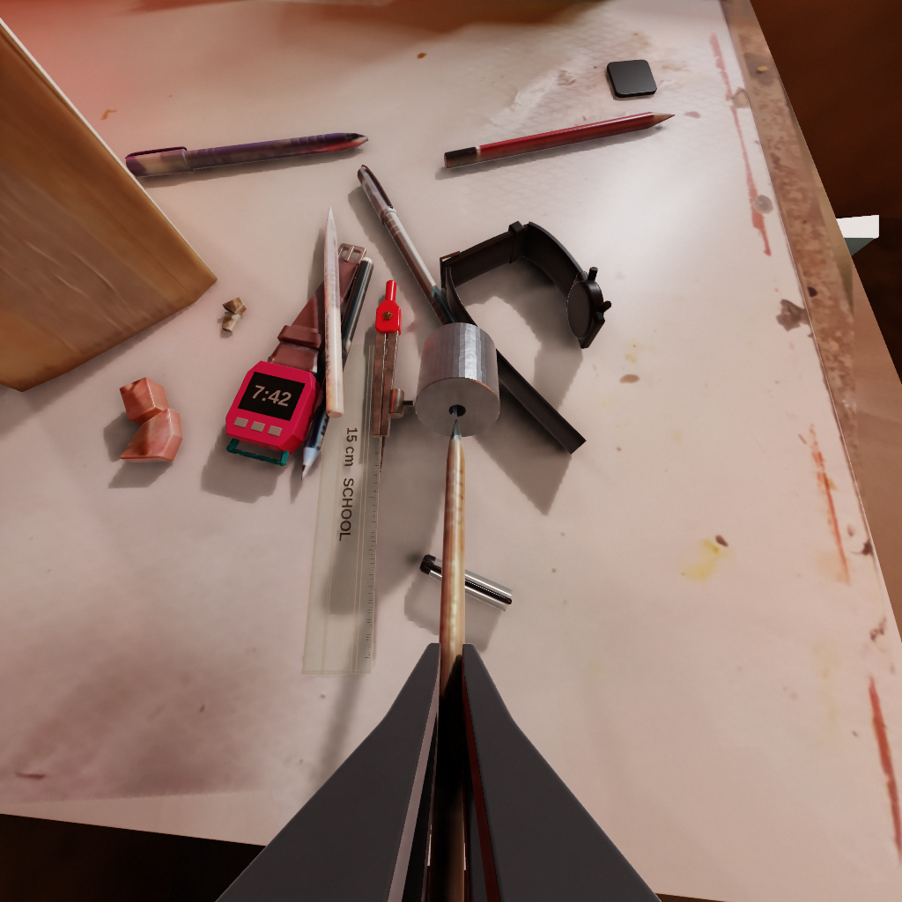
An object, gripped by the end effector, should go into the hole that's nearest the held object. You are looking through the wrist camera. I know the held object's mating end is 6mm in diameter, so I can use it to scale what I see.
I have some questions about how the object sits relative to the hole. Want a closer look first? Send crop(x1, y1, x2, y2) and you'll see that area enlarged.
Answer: crop(400, 380, 500, 480)
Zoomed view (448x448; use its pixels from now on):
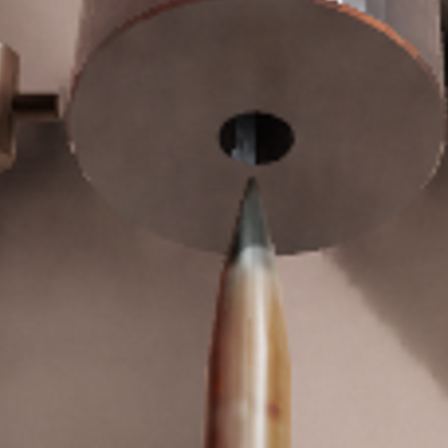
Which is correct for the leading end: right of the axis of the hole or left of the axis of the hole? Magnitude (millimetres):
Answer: 0 mm
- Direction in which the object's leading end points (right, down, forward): [0.03, -0.81, 0.58]
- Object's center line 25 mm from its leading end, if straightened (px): [245, 398]
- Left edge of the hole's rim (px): [217, 137]
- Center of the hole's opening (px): [256, 138]
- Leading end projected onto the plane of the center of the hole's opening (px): [253, 159]
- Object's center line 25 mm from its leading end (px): [247, 402]
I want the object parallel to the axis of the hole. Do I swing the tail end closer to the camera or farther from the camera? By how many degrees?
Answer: Closer, 2 degrees
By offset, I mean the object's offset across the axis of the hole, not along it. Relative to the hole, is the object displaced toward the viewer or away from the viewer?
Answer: Away from the viewer
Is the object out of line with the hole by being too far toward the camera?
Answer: No
